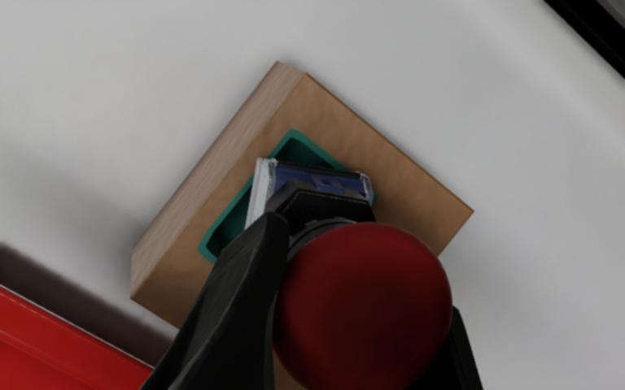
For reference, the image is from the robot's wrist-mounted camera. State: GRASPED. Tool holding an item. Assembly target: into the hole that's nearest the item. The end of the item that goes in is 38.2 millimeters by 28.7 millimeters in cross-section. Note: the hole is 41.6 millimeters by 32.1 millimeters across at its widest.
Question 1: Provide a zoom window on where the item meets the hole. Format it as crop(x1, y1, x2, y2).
crop(120, 0, 480, 360)
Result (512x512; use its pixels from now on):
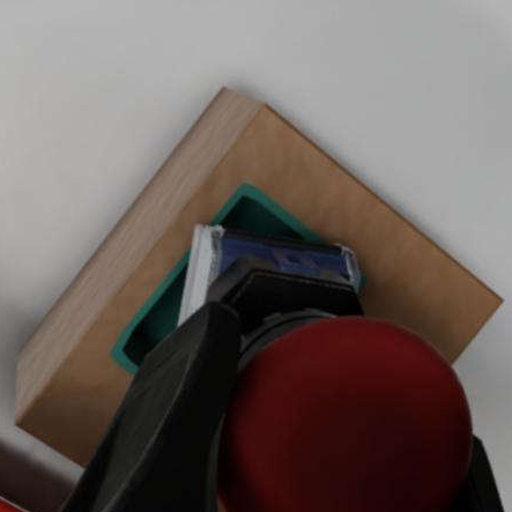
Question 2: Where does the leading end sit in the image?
(248, 312)
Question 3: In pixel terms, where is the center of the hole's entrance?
(240, 316)
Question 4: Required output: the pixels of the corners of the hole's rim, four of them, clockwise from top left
(243, 190), (359, 281), (237, 434), (116, 352)
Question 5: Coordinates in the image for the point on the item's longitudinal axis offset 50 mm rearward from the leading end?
(310, 398)
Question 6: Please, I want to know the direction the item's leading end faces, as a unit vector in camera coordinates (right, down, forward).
[-0.22, -0.24, 0.95]
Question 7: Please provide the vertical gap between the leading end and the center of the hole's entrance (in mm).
2.5 mm
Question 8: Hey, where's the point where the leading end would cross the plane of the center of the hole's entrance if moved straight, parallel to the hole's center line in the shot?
(246, 309)
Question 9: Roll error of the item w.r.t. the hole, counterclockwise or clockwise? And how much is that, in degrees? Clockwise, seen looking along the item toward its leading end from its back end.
Counterclockwise, 28°
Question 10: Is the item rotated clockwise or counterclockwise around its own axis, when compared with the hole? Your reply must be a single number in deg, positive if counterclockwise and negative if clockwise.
+28
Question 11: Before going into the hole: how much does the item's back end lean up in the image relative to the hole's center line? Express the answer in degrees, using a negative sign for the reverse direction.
0
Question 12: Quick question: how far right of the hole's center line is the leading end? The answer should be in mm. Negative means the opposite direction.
+1.2
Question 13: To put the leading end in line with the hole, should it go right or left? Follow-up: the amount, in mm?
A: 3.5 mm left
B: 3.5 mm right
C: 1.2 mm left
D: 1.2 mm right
C
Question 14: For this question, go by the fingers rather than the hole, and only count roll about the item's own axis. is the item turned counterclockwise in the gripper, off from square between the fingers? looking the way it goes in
yes
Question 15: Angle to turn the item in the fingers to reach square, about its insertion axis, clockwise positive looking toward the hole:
+22°
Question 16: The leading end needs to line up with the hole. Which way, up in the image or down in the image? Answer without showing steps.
Down
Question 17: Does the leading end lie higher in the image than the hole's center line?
Yes
